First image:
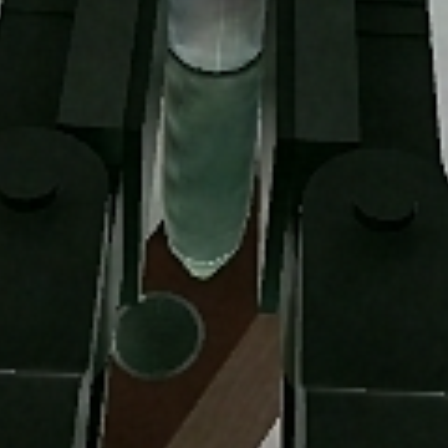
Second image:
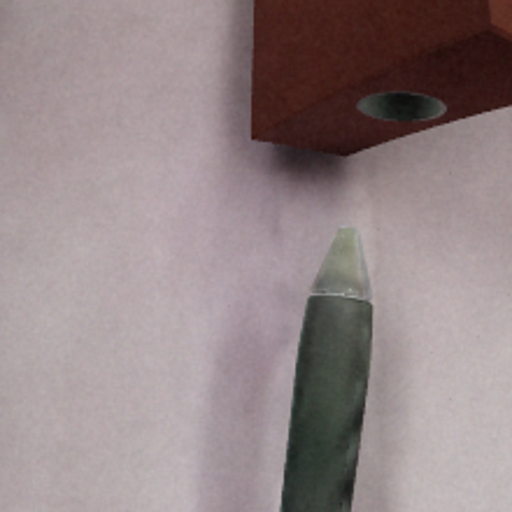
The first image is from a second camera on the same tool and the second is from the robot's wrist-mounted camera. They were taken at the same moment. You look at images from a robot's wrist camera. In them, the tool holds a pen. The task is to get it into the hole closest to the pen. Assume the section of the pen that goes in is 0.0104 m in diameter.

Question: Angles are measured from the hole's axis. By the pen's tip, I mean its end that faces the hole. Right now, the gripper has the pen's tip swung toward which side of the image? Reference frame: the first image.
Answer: Left
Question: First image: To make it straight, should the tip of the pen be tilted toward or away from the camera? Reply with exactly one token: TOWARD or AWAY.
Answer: TOWARD
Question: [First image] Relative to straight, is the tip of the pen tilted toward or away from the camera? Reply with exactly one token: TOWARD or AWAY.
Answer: AWAY
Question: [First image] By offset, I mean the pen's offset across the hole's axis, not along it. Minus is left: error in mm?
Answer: 7.2 mm
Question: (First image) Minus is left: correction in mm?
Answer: -7.2 mm
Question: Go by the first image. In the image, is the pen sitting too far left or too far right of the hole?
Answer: Right
